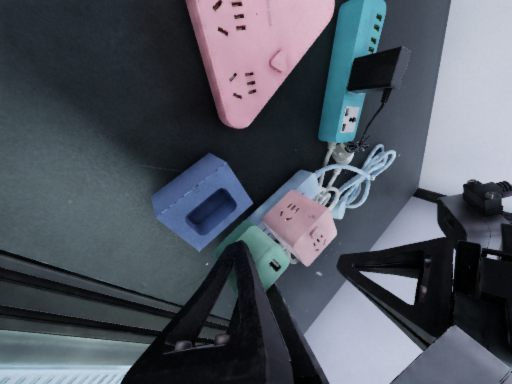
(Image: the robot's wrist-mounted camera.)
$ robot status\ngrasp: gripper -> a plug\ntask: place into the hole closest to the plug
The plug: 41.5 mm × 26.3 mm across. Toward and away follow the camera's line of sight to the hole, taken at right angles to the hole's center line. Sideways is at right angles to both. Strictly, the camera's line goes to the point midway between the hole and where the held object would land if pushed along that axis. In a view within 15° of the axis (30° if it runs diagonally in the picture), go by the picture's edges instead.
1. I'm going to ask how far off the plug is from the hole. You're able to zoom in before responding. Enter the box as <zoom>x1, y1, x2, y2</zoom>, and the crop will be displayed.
<zoom>130, 190, 300, 360</zoom>
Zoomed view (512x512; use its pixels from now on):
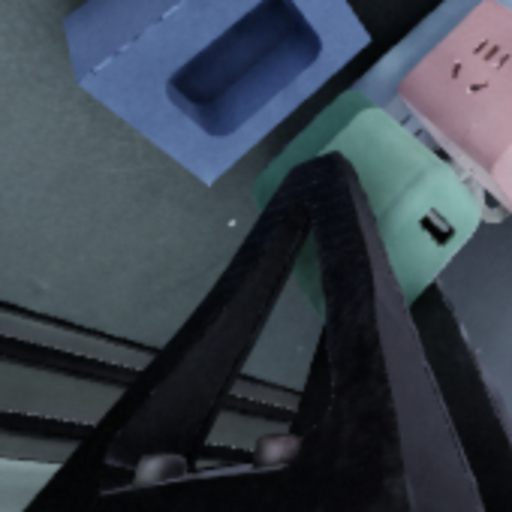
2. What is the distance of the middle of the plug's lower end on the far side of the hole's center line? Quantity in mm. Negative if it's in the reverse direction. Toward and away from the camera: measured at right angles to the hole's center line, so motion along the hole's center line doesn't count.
22.8
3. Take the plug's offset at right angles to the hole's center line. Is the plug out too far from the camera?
Yes
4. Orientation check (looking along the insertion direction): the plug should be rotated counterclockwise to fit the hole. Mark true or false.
False
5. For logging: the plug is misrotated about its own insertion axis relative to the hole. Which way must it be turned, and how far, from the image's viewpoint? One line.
clockwise 2.6 degrees
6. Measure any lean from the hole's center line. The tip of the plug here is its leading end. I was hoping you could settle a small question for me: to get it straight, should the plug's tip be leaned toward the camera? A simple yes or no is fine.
Yes
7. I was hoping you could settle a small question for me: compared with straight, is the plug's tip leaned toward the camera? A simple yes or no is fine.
No
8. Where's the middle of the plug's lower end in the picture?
(303, 133)
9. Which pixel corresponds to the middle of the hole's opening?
(249, 67)
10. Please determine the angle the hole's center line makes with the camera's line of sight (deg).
34.5
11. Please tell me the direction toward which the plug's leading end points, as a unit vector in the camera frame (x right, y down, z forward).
[-0.50, -0.26, 0.83]
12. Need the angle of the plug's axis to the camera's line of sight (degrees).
36.6
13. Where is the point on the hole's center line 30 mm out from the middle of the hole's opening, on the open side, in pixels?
(289, 117)
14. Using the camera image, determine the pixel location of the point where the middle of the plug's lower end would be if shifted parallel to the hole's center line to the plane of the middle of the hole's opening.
(285, 110)
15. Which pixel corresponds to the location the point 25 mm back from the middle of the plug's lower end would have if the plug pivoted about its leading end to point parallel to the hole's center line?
(342, 181)
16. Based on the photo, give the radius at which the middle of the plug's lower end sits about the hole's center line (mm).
22.8
